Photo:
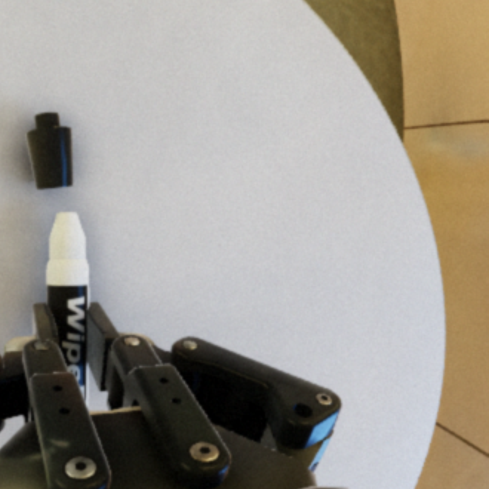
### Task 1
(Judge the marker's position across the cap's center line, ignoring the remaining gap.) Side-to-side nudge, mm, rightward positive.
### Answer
-3.9 mm
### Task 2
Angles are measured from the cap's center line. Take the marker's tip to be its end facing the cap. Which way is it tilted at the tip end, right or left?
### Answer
right
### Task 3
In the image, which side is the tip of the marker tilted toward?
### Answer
Right
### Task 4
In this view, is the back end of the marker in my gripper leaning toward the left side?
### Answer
Yes
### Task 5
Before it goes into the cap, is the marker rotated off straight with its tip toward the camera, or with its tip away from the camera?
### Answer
It's rotated with its tip away from the camera.
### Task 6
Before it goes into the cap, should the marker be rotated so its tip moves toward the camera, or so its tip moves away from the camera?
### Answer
It should be rotated so its tip moves toward the camera.
